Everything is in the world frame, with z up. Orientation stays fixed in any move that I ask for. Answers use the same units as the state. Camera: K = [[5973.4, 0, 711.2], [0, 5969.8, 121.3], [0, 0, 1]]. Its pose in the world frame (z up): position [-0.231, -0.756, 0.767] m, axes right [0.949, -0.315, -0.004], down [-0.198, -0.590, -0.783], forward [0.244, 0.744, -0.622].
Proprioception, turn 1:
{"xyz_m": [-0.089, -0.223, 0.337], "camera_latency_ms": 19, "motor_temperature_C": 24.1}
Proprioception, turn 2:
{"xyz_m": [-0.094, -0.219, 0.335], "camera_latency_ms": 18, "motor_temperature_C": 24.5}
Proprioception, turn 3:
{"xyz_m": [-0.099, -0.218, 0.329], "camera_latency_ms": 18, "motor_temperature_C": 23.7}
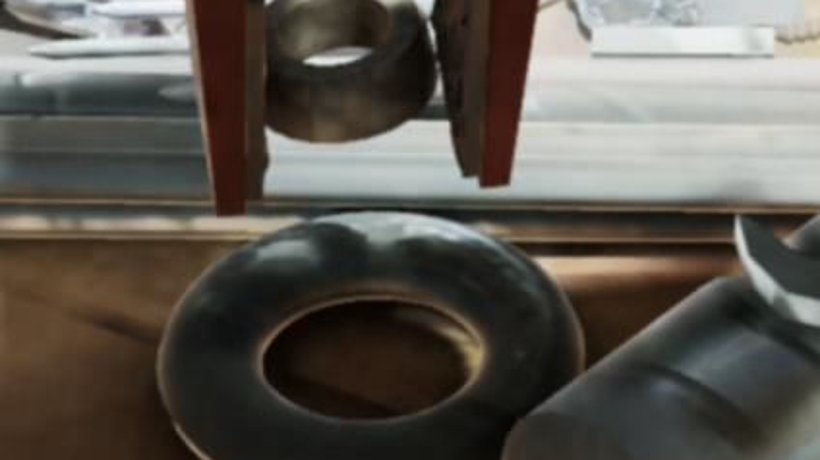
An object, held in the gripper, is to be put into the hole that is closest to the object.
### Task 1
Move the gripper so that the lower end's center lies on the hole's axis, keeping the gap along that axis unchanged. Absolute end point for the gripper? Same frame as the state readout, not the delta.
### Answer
[-0.099, -0.225, 0.329]

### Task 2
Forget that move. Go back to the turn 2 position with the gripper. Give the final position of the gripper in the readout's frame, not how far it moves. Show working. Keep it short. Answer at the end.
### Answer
Now at [-0.099, -0.218, 0.329]
Move by [0.005, -0.001, 0.006]
x: -0.099 + 0.005 = -0.094
y: -0.218 - 0.001 = -0.219
z: 0.329 + 0.006 = 0.335
Answer: [-0.094, -0.219, 0.335]
